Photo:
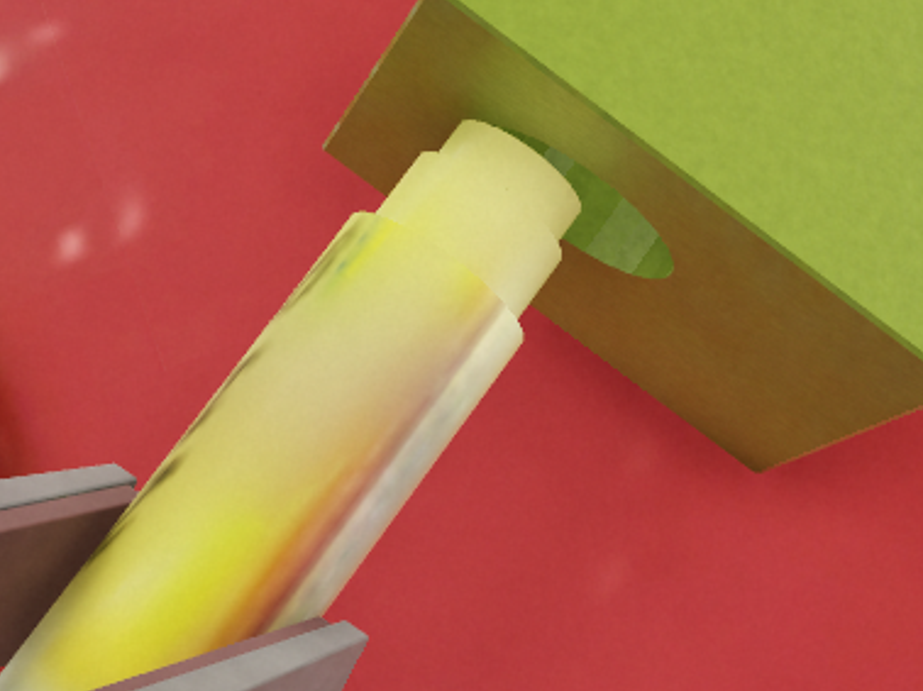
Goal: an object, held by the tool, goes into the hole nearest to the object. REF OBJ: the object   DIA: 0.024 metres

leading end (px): (519, 168)
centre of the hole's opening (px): (572, 203)
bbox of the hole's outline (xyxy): [472, 125, 673, 279]
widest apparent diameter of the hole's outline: 243 px
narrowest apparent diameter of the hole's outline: 71 px
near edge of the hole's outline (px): (595, 174)
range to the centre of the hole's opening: 34.4 cm
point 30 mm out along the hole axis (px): (422, 410)
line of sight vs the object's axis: 73°

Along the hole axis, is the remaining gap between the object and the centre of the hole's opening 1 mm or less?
yes
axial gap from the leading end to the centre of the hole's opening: 0.0004 m
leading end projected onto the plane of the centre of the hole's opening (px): (521, 165)
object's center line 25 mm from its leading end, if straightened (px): (393, 339)

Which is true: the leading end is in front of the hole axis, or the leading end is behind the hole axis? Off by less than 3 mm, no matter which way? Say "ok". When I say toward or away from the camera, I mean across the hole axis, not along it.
ok

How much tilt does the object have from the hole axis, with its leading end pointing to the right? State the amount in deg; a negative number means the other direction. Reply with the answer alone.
0
